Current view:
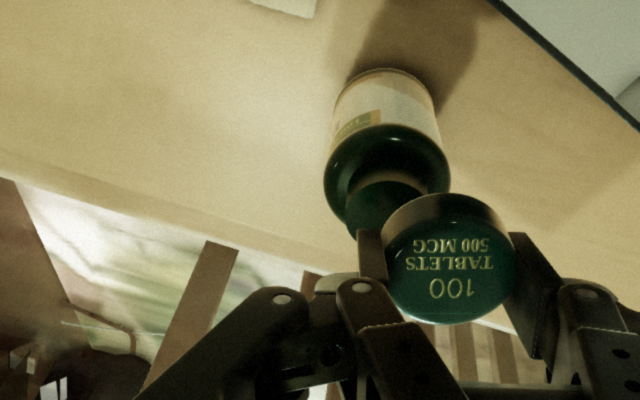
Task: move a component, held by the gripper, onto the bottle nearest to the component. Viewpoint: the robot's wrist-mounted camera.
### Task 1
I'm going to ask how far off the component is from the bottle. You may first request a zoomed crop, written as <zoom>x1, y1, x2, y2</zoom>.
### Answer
<zoom>320, 80, 640, 400</zoom>
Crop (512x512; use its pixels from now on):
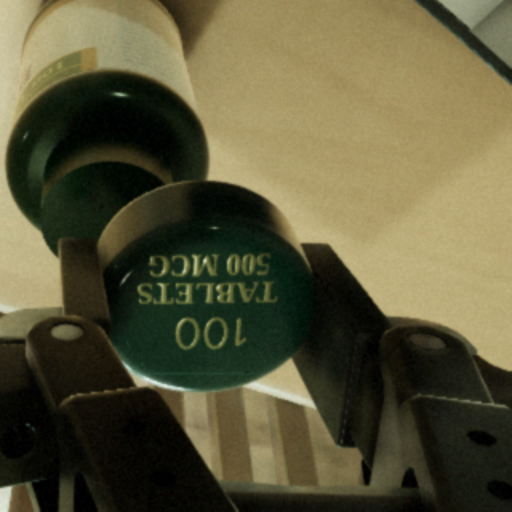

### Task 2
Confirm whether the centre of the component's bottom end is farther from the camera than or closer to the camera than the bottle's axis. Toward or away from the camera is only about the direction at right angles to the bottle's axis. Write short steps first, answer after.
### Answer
Leading end at (194, 265), bottle at (108, 221)
Gap along the axis ≈ 24.0 mm
Pushed straight on, it lands at (182, 201)
Its miss has a component of 11.9 px closer to the camera
Scale that way ≈ 3.84 px/mm
Offset = 11.9 / 3.84 = 3.1 mm
Answer: Closer

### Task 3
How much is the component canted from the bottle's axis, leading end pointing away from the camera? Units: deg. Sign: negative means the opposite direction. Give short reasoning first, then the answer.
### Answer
If it were straight, the component would be seen about 36° from end-on
It's seen about 37° from end-on
Its back end leans 37 - 36 = 1° farther from the camera, so its leading end points closer to the camera
Answer: -1

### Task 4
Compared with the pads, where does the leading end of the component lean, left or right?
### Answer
Right

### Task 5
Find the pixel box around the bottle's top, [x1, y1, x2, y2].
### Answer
[40, 160, 179, 277]

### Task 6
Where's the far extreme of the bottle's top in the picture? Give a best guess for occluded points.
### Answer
(116, 277)

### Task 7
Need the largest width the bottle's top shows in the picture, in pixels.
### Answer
139 px

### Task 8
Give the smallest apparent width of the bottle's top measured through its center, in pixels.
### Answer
116 px

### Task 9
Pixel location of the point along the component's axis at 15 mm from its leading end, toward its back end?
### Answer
(204, 315)

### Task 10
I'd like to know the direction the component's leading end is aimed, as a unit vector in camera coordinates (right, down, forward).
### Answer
[0.08, -0.52, 0.85]
